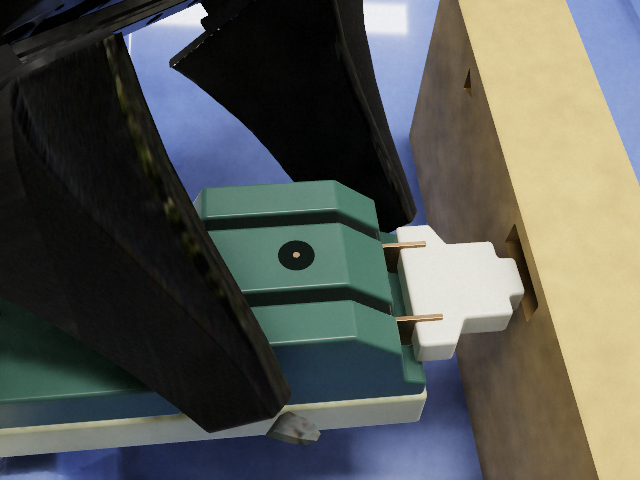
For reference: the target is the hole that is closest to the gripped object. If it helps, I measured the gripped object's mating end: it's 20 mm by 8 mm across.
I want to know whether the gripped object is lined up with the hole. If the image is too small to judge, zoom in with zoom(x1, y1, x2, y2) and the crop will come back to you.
zoom(250, 80, 600, 430)
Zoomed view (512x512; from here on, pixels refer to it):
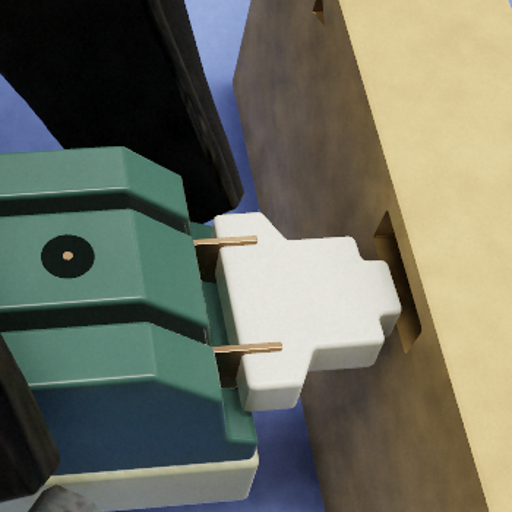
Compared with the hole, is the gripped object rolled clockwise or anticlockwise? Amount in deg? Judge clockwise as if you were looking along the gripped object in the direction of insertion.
anticlockwise, 7°
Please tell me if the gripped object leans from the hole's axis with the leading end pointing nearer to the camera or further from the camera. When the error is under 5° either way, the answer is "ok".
ok
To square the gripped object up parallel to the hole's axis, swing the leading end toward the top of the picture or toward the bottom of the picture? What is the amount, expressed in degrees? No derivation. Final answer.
up, 1°
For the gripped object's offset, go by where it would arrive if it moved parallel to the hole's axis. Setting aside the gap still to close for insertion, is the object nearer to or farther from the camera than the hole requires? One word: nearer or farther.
farther
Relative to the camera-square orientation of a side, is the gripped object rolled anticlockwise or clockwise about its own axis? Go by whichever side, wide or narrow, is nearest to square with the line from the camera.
anticlockwise
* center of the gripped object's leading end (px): (389, 298)
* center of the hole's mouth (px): (396, 281)
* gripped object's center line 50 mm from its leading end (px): (73, 320)
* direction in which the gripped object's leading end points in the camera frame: [0.99, -0.06, 0.08]
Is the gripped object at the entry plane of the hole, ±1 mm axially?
yes
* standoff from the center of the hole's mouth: 0.6 mm
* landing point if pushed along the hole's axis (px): (393, 298)
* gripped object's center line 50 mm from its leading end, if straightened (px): (73, 325)
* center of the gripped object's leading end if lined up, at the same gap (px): (392, 281)
